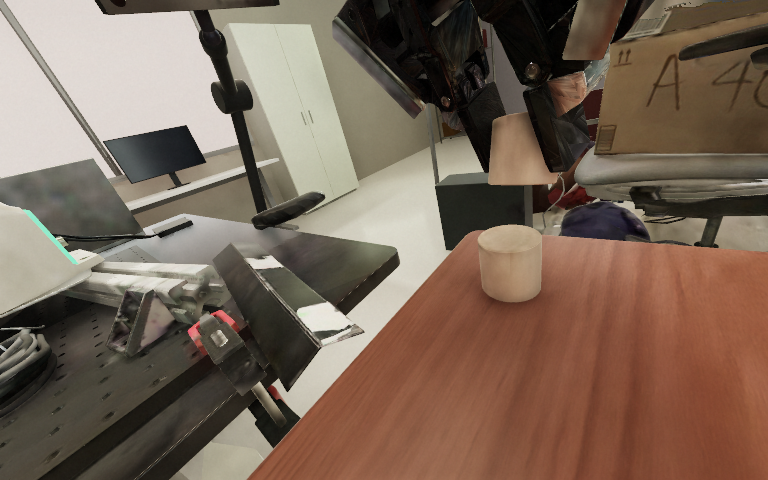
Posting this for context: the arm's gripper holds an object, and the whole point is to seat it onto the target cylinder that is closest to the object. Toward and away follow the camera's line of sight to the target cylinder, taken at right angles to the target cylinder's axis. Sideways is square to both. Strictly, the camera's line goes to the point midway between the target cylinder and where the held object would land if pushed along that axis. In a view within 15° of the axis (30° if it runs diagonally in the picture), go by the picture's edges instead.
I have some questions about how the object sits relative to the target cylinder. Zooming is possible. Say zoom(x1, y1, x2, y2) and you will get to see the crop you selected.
zoom(430, 60, 630, 260)
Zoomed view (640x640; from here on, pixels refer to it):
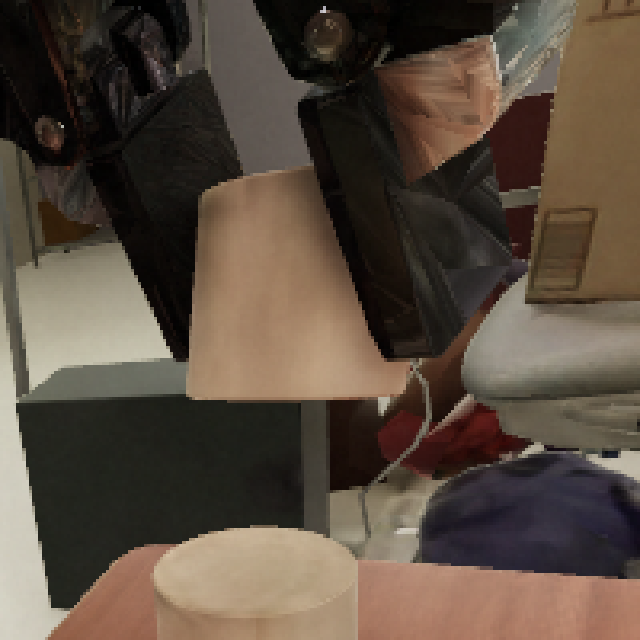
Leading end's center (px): [289, 394]
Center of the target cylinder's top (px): [250, 566]
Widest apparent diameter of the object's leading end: 220 px
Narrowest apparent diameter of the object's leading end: 11 px
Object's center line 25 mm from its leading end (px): [305, 215]
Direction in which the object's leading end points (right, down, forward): [0.04, 0.97, 0.25]
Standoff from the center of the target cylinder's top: 23.3 mm
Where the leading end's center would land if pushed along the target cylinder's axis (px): [294, 534]
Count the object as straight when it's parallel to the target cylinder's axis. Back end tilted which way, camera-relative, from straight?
Away from the camera.
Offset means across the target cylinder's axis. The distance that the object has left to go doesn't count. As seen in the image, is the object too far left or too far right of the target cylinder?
Too far right
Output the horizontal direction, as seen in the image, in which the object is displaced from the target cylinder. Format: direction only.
right
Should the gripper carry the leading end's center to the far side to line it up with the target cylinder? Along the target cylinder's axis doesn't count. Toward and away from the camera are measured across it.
No
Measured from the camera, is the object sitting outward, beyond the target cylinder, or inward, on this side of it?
Outward
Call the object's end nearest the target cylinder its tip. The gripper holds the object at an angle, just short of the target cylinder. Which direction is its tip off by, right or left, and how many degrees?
Left, 7 degrees
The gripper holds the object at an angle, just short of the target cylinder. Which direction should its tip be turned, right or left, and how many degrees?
Right, 7 degrees
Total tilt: 17°
